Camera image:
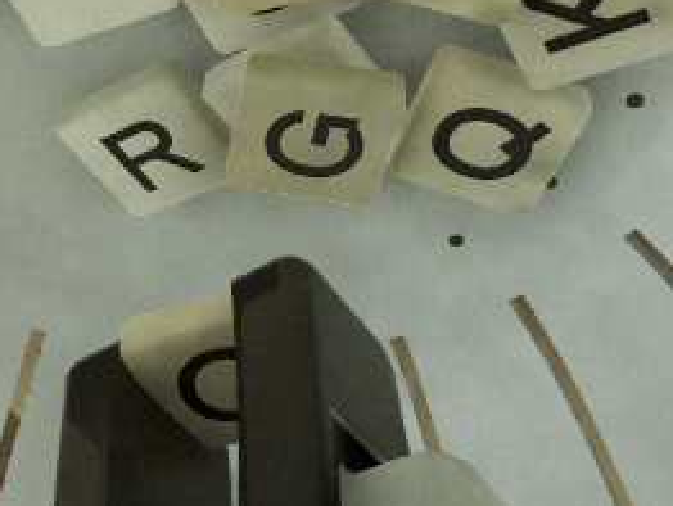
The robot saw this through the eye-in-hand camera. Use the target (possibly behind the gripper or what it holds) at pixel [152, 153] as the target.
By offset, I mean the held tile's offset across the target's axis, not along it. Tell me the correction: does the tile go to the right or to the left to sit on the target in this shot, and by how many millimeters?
To the left, 12 millimeters
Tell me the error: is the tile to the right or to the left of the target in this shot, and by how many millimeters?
To the right, 12 millimeters
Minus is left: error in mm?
12 mm
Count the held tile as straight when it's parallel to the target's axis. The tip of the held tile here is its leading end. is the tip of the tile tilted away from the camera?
yes
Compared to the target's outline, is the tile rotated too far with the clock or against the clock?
with
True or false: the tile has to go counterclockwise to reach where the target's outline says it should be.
True.
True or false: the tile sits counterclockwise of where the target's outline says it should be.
False.
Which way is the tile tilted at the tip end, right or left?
Left
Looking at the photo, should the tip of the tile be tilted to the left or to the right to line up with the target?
To the right.
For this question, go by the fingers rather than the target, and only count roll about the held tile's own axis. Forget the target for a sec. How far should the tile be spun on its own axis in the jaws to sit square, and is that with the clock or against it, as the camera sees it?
13 degrees against the clock
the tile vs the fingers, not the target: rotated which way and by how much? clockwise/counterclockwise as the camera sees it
clockwise, 13°
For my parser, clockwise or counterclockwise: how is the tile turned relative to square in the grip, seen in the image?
clockwise
